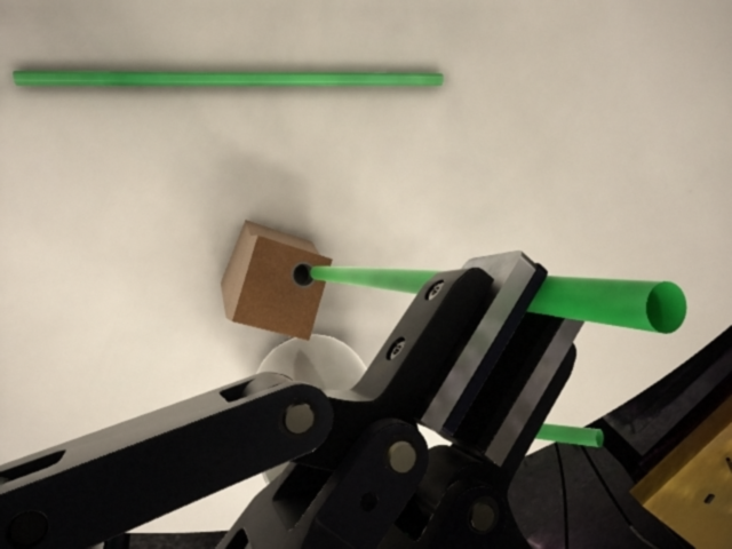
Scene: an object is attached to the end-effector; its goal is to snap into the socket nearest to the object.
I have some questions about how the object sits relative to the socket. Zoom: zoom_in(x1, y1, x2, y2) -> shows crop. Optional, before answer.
zoom_in(220, 220, 340, 340)
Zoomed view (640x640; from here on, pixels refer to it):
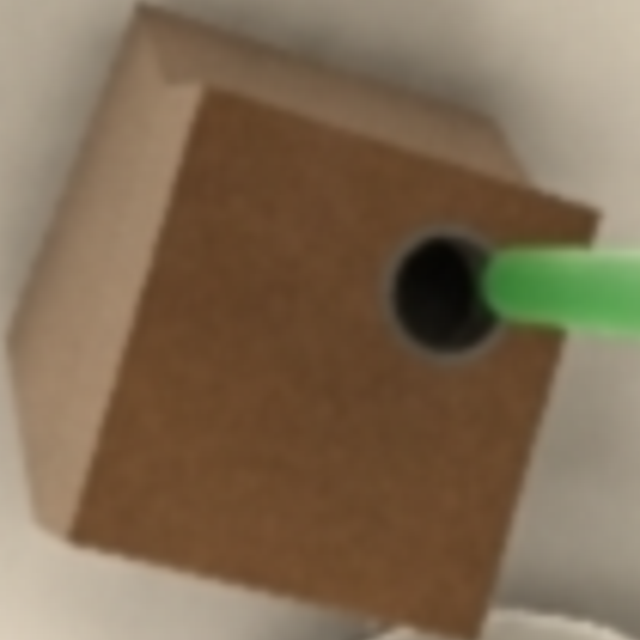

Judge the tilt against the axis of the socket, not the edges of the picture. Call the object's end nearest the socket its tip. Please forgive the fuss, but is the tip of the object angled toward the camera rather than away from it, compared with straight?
No

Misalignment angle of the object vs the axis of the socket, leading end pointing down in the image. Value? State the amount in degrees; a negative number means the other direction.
0.3

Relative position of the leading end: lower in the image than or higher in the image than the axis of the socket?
higher

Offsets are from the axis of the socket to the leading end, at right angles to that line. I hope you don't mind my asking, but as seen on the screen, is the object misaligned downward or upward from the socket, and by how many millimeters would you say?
Upward, 2.2 mm
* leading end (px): (518,283)
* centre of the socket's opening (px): (448,294)
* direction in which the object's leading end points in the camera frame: [-0.29, -0.02, 0.96]
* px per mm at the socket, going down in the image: 8.7
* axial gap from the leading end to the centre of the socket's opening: 22.4 mm
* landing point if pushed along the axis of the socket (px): (453,275)
